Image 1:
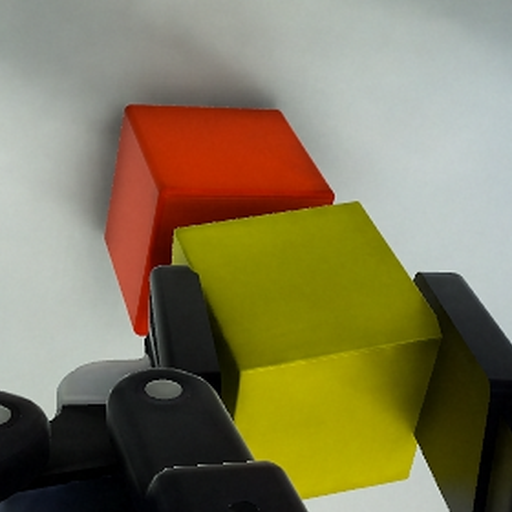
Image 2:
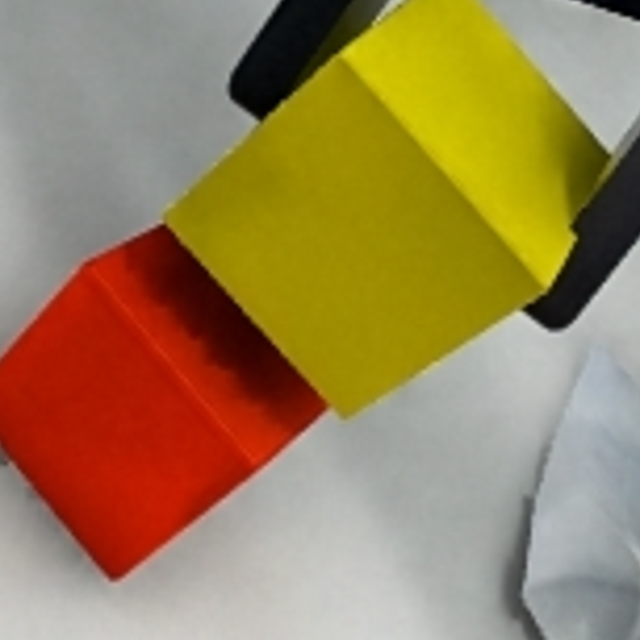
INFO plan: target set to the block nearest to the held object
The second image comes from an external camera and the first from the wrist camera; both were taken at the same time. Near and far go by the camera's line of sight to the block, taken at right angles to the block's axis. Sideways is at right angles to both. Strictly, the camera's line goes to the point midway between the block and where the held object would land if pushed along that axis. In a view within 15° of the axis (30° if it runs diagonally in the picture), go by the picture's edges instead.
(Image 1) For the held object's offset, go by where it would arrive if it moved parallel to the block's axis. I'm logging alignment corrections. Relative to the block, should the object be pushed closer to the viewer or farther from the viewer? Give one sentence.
It should be pushed farther from the viewer.
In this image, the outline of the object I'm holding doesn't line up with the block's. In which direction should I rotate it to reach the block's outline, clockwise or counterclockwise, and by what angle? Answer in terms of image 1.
Clockwise, 8°.
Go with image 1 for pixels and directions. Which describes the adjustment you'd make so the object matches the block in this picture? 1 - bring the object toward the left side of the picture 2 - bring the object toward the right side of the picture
1
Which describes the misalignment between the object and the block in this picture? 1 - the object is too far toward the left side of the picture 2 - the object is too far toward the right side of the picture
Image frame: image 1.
2
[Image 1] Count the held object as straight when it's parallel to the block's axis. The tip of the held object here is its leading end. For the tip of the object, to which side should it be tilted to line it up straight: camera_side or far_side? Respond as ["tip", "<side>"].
["tip", "far_side"]
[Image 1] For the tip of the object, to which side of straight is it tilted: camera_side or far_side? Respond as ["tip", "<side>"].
["tip", "camera_side"]
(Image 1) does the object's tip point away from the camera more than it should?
no
